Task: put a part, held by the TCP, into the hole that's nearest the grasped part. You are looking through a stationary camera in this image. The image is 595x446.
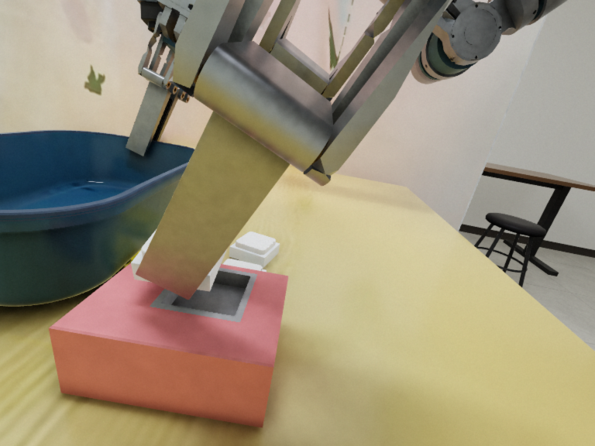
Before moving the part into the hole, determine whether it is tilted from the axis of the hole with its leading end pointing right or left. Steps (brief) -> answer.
Leading end at [186, 260]
10 mm back along its center line: [185, 243]
If it were straight, that would be at [187, 241]
The difference has a component of 1.3 px left
At about 2.42 px/mm, that's 1.3 / 2.42 = 0.5 mm
Its upper end leans asin(0.5 / 10) = 3° that way, so its leading end points right
Final answer: right
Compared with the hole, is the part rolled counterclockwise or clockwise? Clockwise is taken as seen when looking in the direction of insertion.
counterclockwise
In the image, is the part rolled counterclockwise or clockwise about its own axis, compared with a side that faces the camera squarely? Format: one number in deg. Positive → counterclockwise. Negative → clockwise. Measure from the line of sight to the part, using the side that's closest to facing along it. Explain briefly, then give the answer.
Across its leading end, its midline runs from [152, 254] to [220, 266]
Square to the camera, that would run from [148, 264] to [221, 256]
So it's rolled about 23° clockwise
Final answer: -23
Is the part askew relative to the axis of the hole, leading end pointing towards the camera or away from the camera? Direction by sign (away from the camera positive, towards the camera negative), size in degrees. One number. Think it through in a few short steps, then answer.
If it were straight, the part would be seen about 60° from end-on
It's seen about 47° from end-on
Its upper end leans 60 - 47 = 13° towards the camera, so its leading end points away from the camera
Final answer: +13
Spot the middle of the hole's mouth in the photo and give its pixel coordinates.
[210, 288]
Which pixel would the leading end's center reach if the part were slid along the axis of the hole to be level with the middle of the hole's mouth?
[185, 285]
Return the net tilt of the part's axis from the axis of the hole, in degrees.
13
